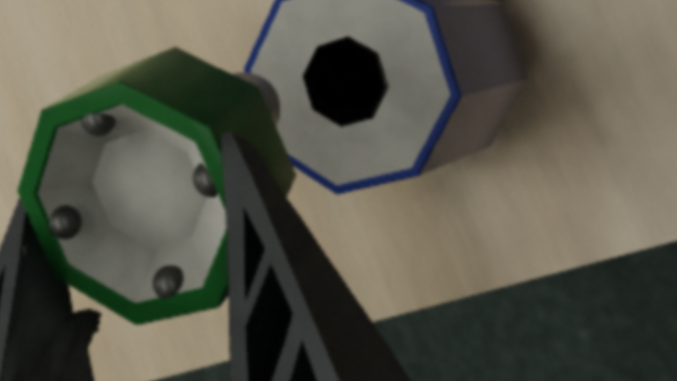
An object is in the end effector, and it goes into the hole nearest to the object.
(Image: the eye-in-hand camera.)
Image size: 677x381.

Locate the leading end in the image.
(251, 101)
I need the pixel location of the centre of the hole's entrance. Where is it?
(344, 82)
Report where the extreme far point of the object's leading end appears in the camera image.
(222, 107)
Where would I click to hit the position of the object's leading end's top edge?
(242, 70)
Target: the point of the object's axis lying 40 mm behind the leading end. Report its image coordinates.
(144, 192)
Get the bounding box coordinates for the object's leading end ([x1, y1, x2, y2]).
[220, 70, 282, 132]
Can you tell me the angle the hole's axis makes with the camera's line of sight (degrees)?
23.9°
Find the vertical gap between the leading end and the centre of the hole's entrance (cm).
1.7 cm
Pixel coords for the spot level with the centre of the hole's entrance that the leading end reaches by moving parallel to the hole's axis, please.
(298, 93)
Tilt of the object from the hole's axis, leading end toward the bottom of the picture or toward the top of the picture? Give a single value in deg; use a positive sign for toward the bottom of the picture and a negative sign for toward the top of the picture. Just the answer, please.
-12.9
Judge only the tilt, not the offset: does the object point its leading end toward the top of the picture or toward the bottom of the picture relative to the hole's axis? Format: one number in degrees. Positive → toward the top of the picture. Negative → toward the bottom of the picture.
+12.9
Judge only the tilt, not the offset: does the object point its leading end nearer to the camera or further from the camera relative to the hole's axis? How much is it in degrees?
further, 6.0°
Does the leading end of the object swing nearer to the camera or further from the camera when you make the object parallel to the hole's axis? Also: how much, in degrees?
nearer, 6.0°
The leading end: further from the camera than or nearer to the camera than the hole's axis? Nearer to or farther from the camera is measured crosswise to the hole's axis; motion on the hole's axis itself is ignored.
further
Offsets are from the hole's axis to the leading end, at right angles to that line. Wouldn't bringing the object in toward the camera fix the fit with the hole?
Yes
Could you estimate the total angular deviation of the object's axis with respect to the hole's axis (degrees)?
14.2°
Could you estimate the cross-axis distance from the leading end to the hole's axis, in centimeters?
0.9 cm
